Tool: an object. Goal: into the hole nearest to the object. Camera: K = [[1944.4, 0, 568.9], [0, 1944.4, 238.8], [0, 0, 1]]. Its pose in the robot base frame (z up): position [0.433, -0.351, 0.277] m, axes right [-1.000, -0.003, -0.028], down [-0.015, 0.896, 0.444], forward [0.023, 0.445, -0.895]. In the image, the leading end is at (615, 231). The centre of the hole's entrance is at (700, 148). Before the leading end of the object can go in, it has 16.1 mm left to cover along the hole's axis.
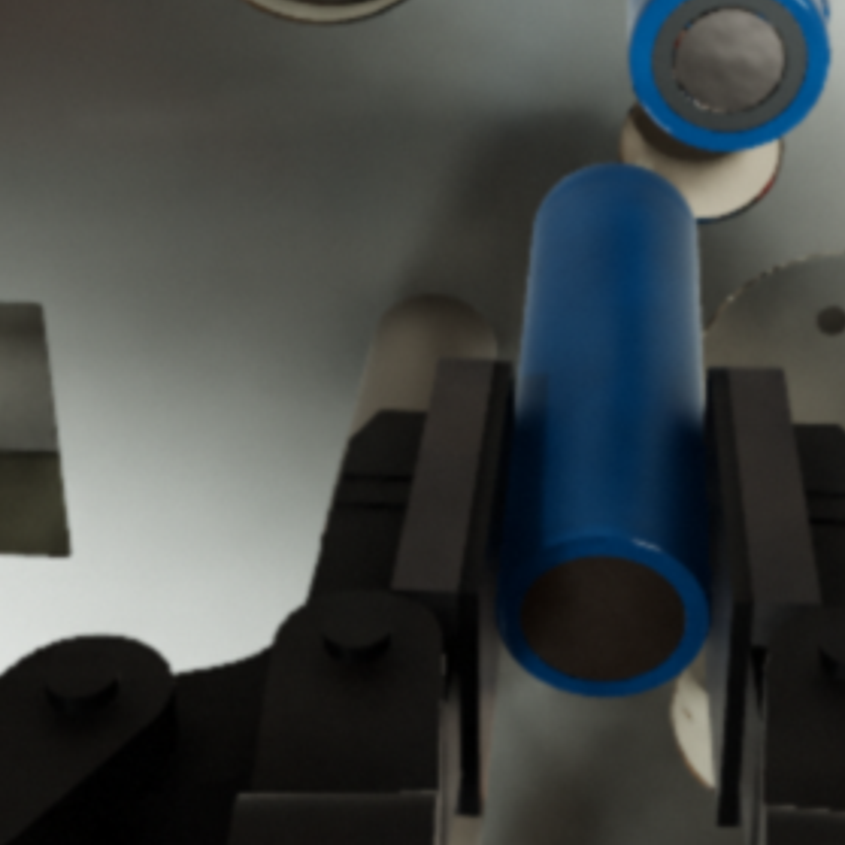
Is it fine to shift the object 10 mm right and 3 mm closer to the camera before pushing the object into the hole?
Not yet. Tilt the object's tail end 4 degrees closer to the camera, pivoting on its leading end. Then make that move, and guide it straight in.

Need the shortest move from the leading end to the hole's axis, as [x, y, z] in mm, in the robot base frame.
[-9.9, -3.1, 0.0]

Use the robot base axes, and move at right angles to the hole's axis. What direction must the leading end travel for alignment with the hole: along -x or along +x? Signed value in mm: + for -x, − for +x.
10

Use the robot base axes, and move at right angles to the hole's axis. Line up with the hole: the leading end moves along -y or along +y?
-y

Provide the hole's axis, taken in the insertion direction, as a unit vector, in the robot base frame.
[0.00, 0.00, -1.00]

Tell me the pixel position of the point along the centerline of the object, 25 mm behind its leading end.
(611, 358)

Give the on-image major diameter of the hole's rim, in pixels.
158

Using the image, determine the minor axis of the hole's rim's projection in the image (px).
142

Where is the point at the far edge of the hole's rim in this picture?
(702, 220)

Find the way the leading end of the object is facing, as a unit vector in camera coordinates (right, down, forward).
[0.04, -0.51, 0.86]

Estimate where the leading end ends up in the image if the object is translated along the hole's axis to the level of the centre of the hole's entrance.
(616, 171)
